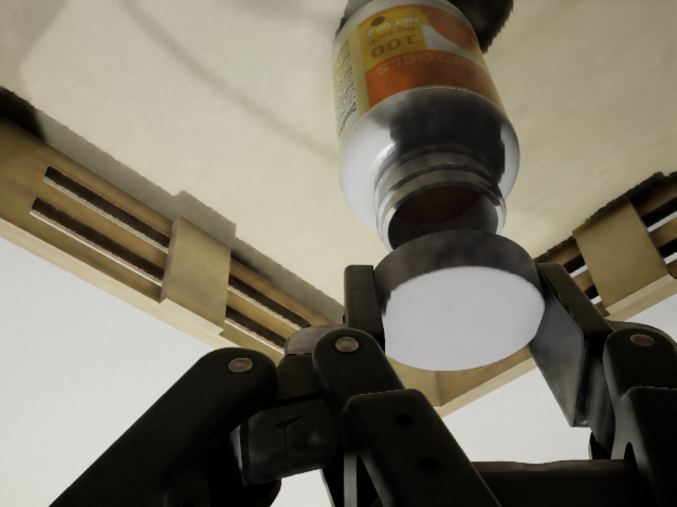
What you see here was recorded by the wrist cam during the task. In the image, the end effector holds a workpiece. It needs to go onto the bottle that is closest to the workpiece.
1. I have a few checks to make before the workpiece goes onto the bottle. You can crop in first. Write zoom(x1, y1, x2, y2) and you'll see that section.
zoom(297, 10, 677, 390)
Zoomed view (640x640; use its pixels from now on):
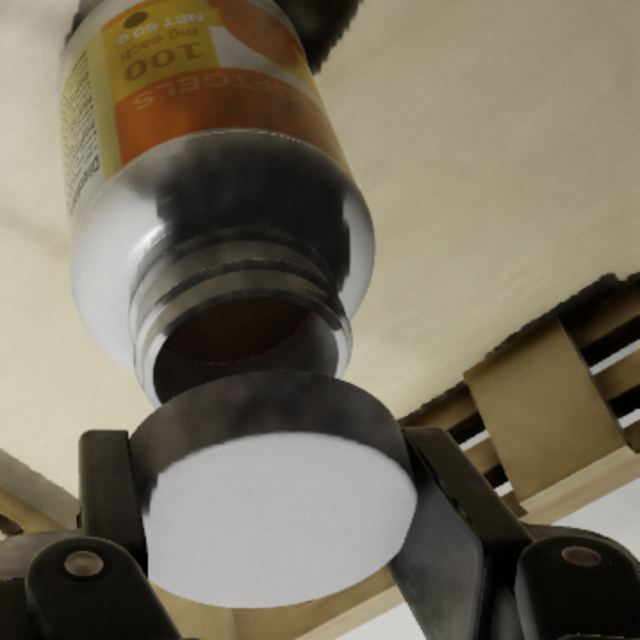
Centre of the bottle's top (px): (245, 370)
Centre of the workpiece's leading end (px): (259, 468)
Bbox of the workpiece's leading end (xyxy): [117, 369, 403, 550]
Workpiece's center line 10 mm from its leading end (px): (268, 524)
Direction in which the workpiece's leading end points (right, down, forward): [-0.02, -0.74, 0.67]
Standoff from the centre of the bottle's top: 33 mm
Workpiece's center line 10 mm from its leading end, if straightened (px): (271, 521)

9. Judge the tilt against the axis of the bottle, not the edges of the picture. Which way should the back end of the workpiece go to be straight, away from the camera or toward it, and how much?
Toward the camera, 3.1 degrees.

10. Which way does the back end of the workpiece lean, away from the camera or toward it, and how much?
Away from the camera, 3.1 degrees.

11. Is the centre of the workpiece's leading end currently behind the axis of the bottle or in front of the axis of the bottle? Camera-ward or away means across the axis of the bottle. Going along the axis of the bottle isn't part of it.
In front

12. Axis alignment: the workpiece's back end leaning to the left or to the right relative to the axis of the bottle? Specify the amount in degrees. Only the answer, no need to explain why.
2.7° left

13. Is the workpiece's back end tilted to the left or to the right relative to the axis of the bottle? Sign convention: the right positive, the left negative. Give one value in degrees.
-2.7
